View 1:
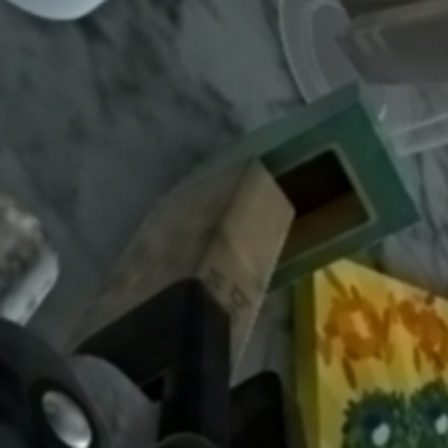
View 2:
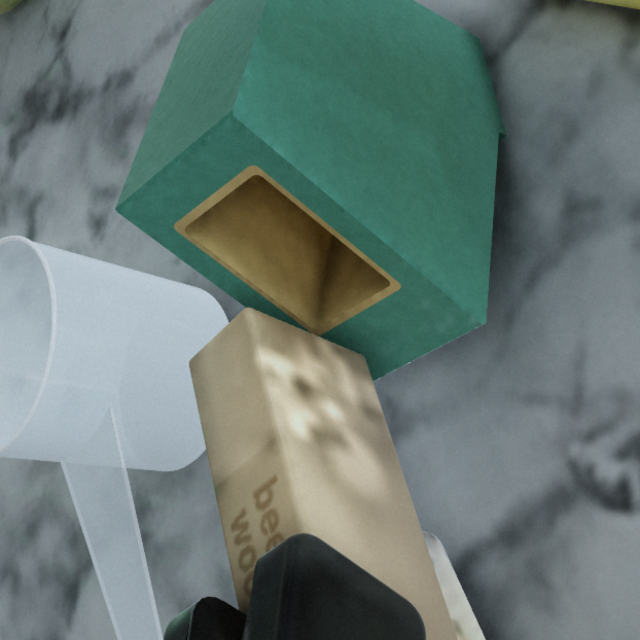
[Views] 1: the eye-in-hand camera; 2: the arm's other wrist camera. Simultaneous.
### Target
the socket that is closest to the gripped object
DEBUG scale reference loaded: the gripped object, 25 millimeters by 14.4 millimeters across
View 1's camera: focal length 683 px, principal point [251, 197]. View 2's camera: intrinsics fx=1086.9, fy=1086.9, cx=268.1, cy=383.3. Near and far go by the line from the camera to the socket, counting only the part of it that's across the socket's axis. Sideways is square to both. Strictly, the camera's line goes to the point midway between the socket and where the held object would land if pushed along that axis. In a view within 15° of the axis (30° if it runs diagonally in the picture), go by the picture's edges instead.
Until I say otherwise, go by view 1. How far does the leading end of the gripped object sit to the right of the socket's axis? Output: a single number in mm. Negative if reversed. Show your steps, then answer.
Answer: Leading end at [225, 203], socket at [292, 213]
Gap along the axis ≈ 8.6 mm
Pushed straight in, it lands at [233, 192]
Its miss has a component of 63.1 px to the left
Scale that way ≈ 4.82 px/mm
Offset = 63.1 / 4.82 = 13.1 mm
Answer: -13.1
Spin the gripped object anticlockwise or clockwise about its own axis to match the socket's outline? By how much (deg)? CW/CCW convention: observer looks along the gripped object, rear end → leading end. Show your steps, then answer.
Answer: Across its leading end, its midline runs from [204, 175] to [246, 230]
Matched to the socket, that would run from [205, 175] to [245, 231]
So it's rolled about 1° anticlockwise
Answer: 1° clockwise
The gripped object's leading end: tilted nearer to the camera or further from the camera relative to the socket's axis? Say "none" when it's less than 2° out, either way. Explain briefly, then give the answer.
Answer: If it were straight, the gripped object would be seen about 19° from end-on
It's seen about 40° from end-on
Its rear end leans 40 - 19 = 21° further from the camera, so its leading end points nearer to the camera
Answer: Nearer
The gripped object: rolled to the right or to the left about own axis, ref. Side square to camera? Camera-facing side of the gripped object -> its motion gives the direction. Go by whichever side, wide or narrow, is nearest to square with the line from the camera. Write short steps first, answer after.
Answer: Across its leading end, its midline runs from [204, 175] to [246, 230]
Square to the camera, that would run from [193, 186] to [258, 220]
So it's rolled about 32° to the right
Answer: Right
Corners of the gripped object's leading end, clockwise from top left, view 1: [158, 197], [255, 151], [297, 210], [199, 249]
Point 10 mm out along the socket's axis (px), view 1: [288, 228]
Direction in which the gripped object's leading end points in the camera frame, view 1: [0.27, -0.57, 0.78]
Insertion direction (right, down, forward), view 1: [0.14, -0.26, 0.95]
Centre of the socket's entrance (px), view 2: [287, 256]
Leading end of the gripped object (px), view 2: [277, 357]
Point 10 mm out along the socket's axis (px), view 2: [276, 305]
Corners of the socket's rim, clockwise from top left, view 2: [182, 229], [256, 172], [392, 283], [314, 330]
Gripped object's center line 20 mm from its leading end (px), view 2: [306, 465]
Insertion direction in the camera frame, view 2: [0.17, -0.77, 0.61]
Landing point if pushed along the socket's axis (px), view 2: [286, 316]
